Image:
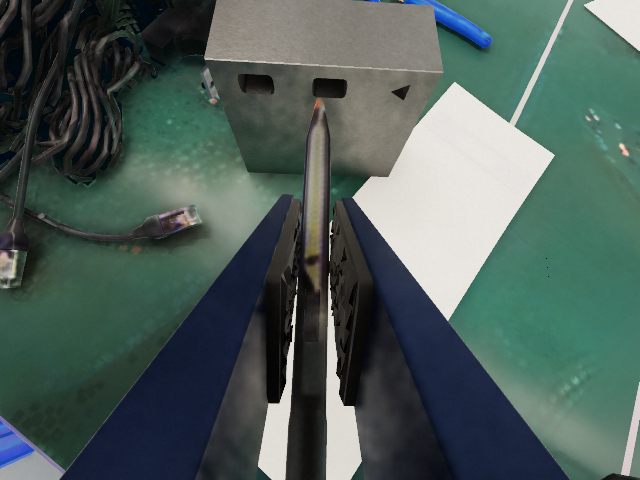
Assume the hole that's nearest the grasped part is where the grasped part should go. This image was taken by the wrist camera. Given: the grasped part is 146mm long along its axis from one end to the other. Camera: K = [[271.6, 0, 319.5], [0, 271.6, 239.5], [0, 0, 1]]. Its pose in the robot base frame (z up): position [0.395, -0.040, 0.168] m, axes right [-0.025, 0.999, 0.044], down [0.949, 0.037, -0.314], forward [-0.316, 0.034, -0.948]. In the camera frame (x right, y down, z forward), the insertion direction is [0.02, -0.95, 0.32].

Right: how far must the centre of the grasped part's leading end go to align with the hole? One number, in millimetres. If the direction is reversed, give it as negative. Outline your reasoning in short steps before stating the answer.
Leading end at (320, 99), hole at (329, 88)
Gap along the axis ≈ 12.6 mm
Pushed straight in, it lands at (320, 76)
Its miss has a component of 9.1 px left
Scale that way ≈ 2.26 px/mm
Offset = 9.1 / 2.26 = 4.0 mm
Answer: +4.0

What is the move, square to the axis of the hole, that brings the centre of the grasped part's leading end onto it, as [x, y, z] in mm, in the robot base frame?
[0.0, 4.3, -6.1]

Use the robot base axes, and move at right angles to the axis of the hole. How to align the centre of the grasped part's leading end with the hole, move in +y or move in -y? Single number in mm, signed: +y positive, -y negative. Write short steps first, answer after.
Move right ≈ 4.0 mm, along [0.00, 1.00, 0.04]
Move away from the camera ≈ 6.2 mm, along [0.00, 0.04, -1.00]
y: 4.0 × 1.0 + 6.2 × 0.04 = 4.2 mm
Answer: +4.2

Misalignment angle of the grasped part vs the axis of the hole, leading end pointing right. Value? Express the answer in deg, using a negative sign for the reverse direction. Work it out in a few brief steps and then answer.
Leading end at (320, 99)
50 mm back along its center line: (315, 210)
If it were straight, that would be at (316, 208)
The difference has a component of 0.8 px left
At about 2.77 px/mm, that's 0.8 / 2.77 = 0.3 mm
Its rear end leans asin(0.3 / 50) = 0° that way
Answer: 0

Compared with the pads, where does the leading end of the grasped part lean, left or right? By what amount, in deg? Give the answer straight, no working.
0°

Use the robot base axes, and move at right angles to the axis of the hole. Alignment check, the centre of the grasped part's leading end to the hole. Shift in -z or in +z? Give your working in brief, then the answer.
Move right ≈ 4.0 mm, along [0.00, 1.00, 0.04]
Move away from the camera ≈ 6.2 mm, along [0.00, 0.04, -1.00]
z: 4.0 × 0.04 + 6.2 × -1.0 = -6.0 mm
Answer: -z

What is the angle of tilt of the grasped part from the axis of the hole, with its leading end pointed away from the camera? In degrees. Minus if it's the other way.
-2

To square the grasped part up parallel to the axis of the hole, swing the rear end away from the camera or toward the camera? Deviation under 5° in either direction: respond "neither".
neither

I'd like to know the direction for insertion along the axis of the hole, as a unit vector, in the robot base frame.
[-1.00, 0.00, 0.00]

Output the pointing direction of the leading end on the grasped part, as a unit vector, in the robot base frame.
[-1.00, 0.00, 0.03]

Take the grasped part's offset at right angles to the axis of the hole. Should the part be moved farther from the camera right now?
Yes
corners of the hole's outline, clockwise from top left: (312, 77), (348, 79), (345, 98), (312, 96)
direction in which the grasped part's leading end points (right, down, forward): [0.03, -0.96, 0.29]
